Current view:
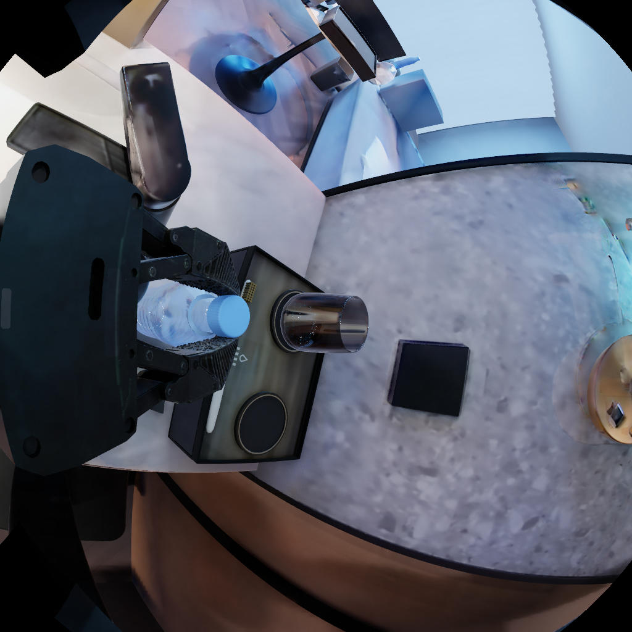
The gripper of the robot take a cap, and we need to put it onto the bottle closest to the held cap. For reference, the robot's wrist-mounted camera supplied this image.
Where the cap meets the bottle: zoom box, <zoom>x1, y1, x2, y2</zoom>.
<zoom>170, 260, 270, 360</zoom>
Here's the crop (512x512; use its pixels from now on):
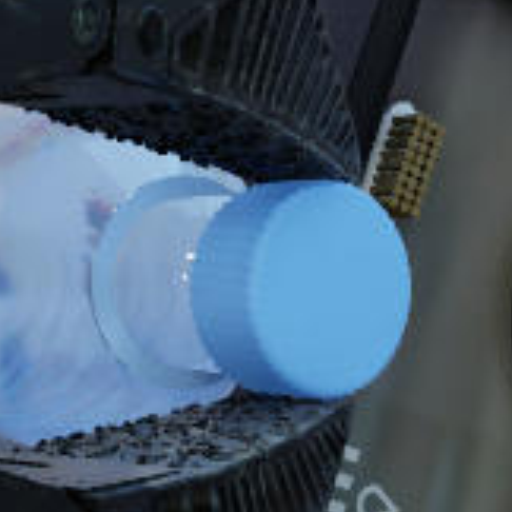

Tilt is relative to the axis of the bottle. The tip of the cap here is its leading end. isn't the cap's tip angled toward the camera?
yes

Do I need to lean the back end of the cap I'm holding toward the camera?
Yes.

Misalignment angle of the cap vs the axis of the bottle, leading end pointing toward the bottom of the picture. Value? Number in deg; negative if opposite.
1

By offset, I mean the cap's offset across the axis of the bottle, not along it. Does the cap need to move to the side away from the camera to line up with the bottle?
No
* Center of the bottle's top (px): [221, 284]
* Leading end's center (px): [274, 288]
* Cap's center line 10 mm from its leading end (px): [318, 289]
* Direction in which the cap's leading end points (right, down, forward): [-0.84, -0.01, 0.54]
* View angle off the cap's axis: 38 deg
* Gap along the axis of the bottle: 3.6 mm
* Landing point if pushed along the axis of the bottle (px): [261, 287]
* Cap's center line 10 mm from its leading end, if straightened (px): [311, 290]
